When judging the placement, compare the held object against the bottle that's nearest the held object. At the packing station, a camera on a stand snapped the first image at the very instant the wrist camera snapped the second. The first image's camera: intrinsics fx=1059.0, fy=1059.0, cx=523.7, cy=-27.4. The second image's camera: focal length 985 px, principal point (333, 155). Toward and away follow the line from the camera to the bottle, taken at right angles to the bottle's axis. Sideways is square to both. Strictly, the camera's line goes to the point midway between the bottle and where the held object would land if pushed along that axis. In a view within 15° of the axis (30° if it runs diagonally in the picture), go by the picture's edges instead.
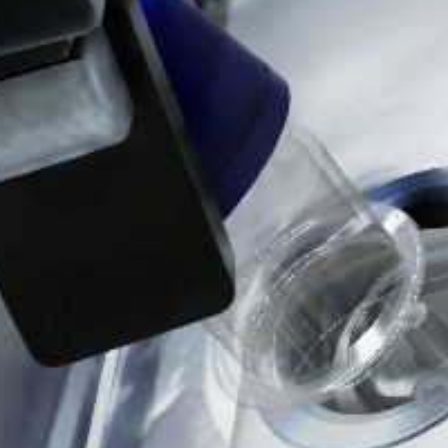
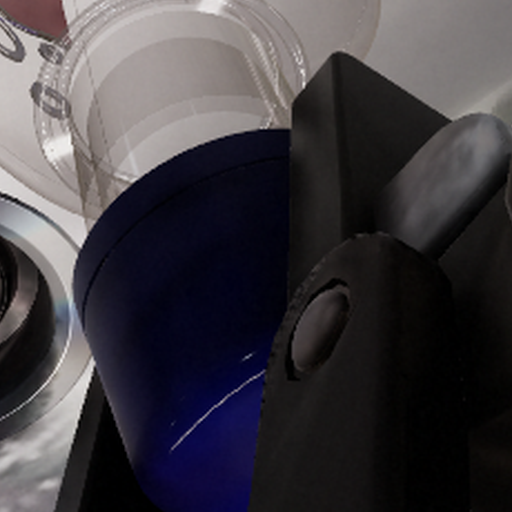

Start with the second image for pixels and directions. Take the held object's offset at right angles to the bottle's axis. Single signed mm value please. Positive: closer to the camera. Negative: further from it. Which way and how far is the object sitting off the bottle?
-2
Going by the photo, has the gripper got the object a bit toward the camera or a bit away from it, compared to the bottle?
A bit away from the camera, 2 mm.
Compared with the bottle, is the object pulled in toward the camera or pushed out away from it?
Pushed out
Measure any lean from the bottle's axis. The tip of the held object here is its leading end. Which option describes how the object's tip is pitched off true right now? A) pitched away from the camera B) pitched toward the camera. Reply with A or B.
B
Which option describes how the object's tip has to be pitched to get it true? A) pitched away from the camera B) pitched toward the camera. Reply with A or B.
A
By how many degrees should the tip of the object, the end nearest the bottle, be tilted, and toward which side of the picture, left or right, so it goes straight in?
5° to the right
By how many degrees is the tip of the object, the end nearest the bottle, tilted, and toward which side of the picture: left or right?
5° to the left
